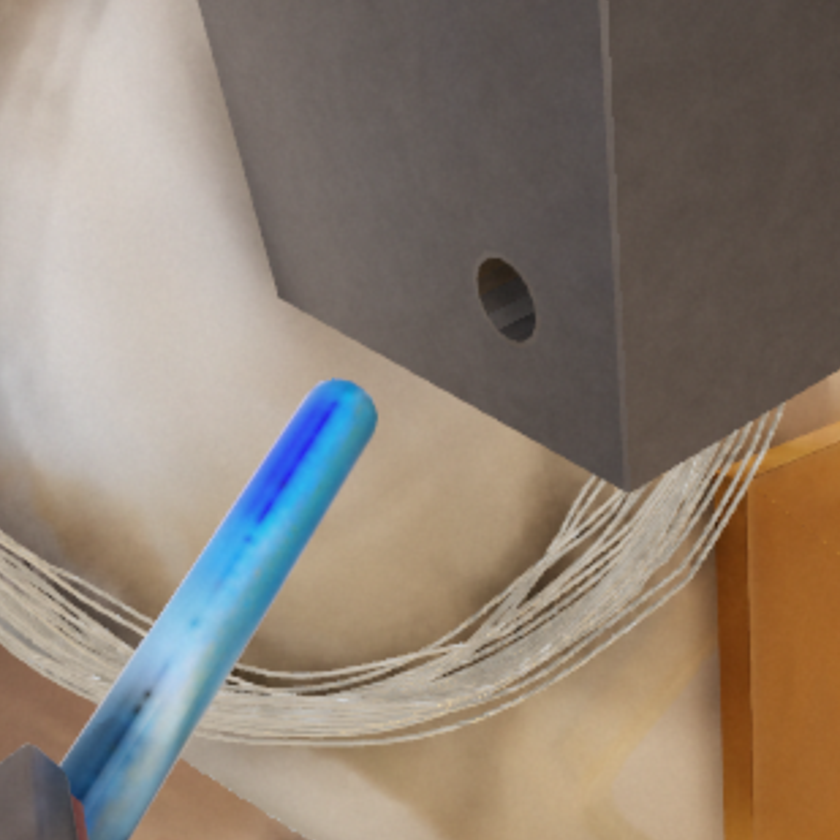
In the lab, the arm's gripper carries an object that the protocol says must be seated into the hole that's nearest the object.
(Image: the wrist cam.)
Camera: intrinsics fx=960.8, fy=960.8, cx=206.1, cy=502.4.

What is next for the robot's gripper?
Swing the object's rear end 23° toward the top of the picture and 20° away from the viewer, pivoting on its leading end. Move the object 1.8 mm toward the top of the picture and 2.5 mm away from the viewer. Then guide it straight in.
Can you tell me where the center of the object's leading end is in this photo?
(351,397)
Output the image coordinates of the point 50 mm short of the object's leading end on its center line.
(118,760)
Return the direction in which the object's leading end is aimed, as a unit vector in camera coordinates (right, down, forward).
[0.50, -0.73, 0.47]
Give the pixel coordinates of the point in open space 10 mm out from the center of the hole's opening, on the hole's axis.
(440,334)
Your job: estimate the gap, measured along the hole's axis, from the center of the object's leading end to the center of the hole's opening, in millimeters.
25.0 mm
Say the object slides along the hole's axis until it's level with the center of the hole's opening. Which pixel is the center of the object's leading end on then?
(522,307)
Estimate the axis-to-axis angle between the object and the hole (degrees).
30°
